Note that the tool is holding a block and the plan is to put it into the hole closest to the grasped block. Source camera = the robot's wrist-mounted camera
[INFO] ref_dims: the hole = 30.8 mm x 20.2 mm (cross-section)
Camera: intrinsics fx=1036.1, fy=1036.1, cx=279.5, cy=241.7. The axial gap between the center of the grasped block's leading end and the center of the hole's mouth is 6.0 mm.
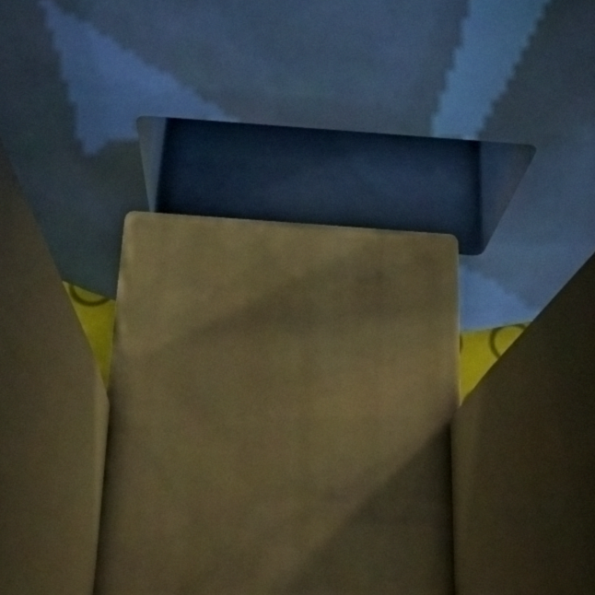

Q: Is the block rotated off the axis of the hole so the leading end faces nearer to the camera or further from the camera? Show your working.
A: If it were straight, the block would be seen about 65° from end-on
It's seen about 71° from end-on
Its back end leans 71 - 65 = 6° further from the camera, so its leading end points nearer to the camera
=> nearer
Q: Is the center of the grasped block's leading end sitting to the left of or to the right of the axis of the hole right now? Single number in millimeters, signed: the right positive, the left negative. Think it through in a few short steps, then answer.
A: Leading end at (285, 252), hole at (326, 192)
Gap along the axis ≈ 6.0 mm
Pushed straight in, it lands at (289, 187)
Its miss has a component of 37.2 px to the left
Scale that way ≈ 11.86 px/mm
Offset = 37.2 / 11.86 = 3.1 mm
=> -3.1
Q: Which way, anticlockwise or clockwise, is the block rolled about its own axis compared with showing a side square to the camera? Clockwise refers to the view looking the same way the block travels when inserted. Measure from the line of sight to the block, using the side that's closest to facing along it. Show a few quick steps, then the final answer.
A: Across its leading end, its midline runs from (130, 241) to (437, 263)
Square to the camera, that would run from (131, 245) to (440, 259)
So it's rolled about 4° clockwise
=> clockwise
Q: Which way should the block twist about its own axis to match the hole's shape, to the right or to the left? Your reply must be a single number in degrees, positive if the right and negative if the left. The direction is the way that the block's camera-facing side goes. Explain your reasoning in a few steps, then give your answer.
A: Across its leading end, its midline runs from (130, 241) to (437, 263)
Matched to the hole, that would run from (130, 243) to (439, 260)
So it's rolled about 3° to the right
=> -3
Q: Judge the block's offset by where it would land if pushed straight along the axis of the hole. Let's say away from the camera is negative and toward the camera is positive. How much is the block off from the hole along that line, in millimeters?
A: +0.6 mm
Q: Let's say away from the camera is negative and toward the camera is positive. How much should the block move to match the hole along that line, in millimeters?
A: -0.6 mm
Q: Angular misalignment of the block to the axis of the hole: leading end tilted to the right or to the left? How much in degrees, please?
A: 1° left
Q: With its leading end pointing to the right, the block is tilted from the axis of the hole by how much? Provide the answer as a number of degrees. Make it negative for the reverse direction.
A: -1
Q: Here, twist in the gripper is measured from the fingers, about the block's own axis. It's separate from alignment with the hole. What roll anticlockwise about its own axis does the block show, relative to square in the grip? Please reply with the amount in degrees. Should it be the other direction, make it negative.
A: -1
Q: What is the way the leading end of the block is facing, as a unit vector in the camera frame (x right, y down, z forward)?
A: [0.05, -0.94, 0.34]
